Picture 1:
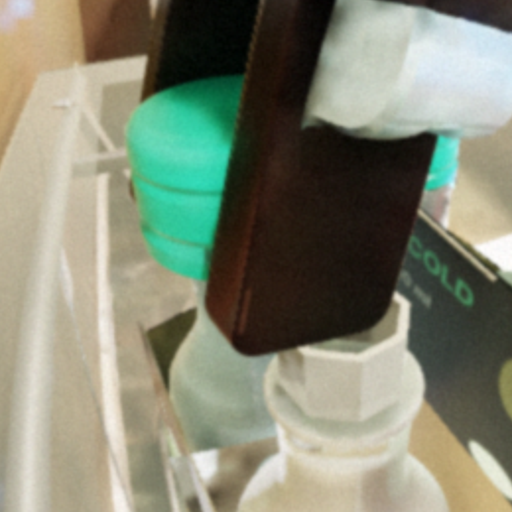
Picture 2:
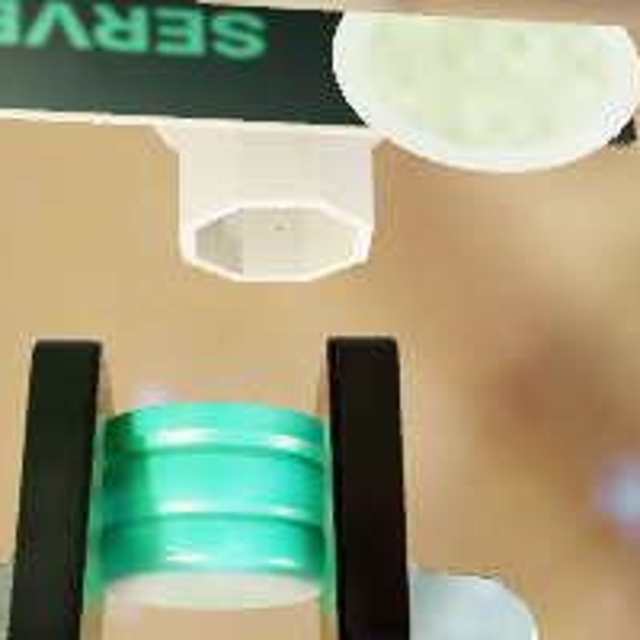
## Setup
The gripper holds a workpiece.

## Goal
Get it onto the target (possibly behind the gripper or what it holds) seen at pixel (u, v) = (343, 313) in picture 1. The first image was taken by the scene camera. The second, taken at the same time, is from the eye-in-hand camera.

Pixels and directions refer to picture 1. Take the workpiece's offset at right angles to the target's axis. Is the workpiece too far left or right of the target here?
left
